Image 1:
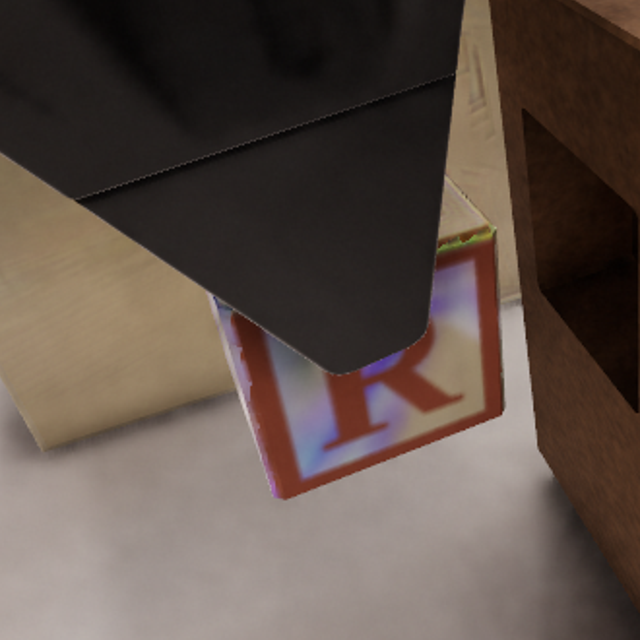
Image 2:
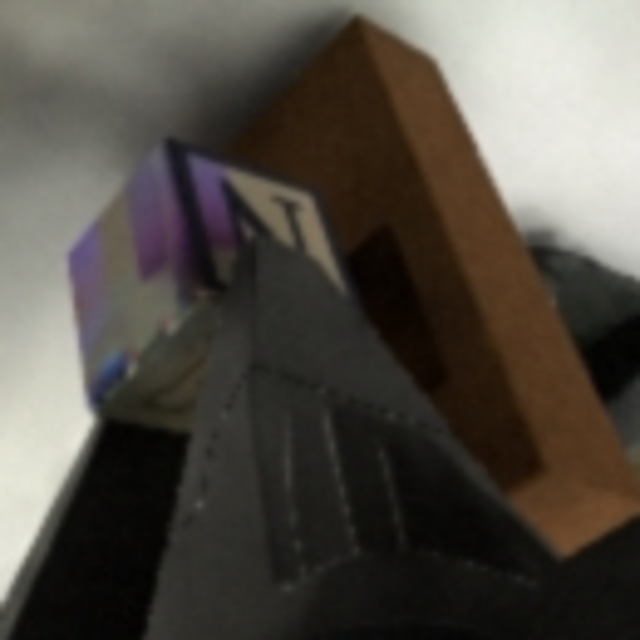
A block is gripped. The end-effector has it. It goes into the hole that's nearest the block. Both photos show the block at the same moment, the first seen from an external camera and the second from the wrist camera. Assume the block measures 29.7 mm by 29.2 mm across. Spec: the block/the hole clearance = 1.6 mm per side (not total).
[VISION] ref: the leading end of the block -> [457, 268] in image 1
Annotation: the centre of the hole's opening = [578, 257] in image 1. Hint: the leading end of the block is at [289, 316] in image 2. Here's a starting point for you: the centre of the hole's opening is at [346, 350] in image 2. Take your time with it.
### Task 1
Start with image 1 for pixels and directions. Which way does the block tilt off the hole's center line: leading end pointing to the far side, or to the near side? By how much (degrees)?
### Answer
5° to the far side
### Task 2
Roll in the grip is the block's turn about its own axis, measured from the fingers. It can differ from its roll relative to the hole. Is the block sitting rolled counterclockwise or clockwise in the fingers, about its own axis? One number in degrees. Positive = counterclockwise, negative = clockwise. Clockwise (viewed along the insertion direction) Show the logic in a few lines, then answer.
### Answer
Across its leading end, its midline runs from [448, 171] to [464, 352]
Square in the fingers, that would run from [448, 171] to [464, 352]
So it's rolled about 0°
Answer: 0
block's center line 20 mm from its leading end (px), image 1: [307, 313]
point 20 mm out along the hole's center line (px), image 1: [441, 302]
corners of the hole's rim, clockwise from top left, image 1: [521, 105], [638, 212], [639, 417], [538, 288]
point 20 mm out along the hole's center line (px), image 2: [253, 315]
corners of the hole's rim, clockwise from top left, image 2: [264, 326], [389, 218], [449, 381], [301, 488]
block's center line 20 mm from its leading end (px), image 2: [183, 288]
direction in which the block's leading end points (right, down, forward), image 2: [0.84, 0.28, 0.47]
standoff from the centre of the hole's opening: 16.2 mm
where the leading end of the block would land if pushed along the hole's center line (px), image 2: [364, 346]
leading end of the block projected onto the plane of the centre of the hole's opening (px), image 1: [565, 234]
